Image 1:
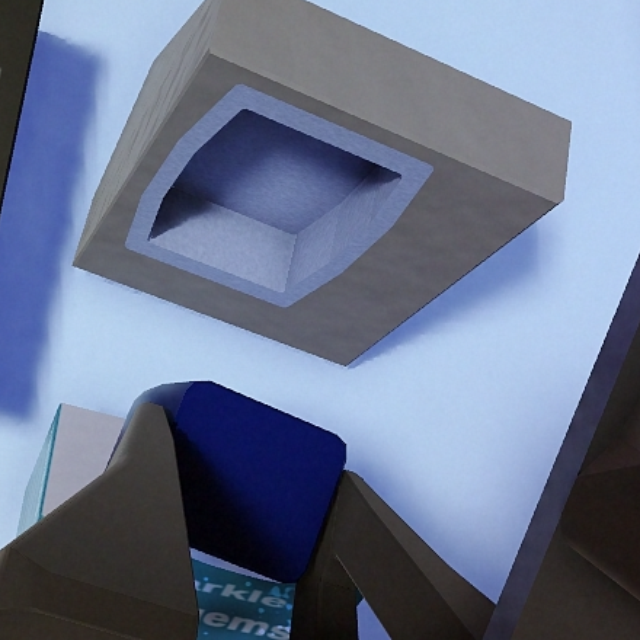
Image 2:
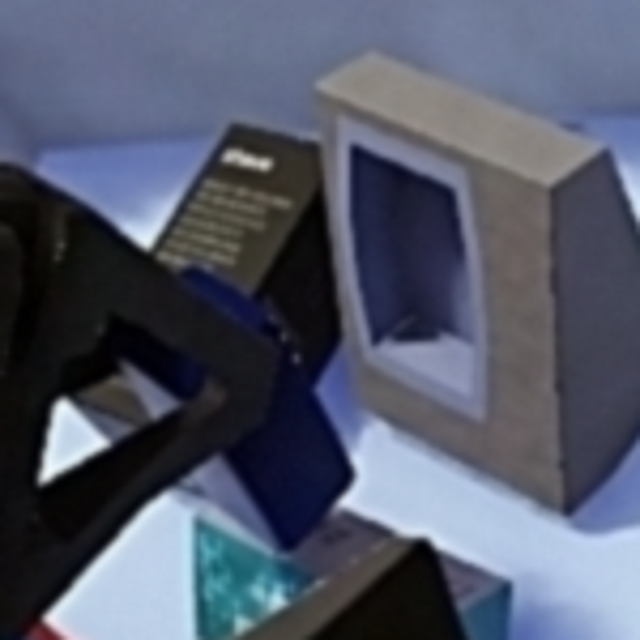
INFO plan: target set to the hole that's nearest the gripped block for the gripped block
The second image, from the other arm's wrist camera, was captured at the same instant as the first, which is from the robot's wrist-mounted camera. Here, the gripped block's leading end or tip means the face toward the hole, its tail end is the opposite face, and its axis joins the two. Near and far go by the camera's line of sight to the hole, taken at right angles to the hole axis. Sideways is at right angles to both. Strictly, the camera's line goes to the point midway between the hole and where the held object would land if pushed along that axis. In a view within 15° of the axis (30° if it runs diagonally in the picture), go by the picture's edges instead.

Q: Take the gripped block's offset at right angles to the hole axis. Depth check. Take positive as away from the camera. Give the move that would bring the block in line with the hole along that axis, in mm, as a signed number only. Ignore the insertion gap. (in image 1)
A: +1.6

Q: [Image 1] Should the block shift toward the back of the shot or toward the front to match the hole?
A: Toward the back

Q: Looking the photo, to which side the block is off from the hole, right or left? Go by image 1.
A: Right

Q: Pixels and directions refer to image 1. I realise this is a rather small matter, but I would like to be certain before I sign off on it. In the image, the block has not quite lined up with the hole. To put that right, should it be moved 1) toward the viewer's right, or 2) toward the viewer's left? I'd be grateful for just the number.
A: 2

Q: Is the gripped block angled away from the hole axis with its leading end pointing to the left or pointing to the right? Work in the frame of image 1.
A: Right

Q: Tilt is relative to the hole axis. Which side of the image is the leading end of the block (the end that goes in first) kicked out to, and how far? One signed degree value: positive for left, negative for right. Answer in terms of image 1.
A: -8°

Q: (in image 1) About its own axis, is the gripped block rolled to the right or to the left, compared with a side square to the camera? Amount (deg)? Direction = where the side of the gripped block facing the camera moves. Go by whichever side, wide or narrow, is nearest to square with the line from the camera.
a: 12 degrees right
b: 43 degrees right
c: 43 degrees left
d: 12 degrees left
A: a
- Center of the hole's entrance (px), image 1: (265, 210)
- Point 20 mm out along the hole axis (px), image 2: (346, 320)
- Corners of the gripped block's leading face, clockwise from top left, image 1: (128, 392), (185, 369), (362, 444), (272, 452)
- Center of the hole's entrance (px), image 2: (410, 273)
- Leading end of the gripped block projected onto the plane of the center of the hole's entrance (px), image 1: (282, 210)

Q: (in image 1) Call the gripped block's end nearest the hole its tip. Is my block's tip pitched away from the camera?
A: No.

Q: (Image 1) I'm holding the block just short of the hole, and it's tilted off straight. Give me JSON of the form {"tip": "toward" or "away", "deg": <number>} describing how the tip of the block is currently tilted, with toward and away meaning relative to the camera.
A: {"tip": "toward", "deg": 14}
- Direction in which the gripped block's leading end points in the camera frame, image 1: [0.34, -0.90, 0.25]
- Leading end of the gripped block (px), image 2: (278, 371)
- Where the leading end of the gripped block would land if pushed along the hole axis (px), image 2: (417, 268)
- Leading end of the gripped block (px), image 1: (234, 415)
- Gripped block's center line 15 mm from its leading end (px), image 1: (201, 500)
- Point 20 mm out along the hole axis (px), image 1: (242, 304)
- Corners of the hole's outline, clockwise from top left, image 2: (342, 138), (463, 192), (479, 402), (365, 344)

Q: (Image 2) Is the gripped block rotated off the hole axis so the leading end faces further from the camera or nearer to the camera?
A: Nearer

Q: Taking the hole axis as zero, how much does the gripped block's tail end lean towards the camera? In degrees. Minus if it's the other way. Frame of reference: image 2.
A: -14
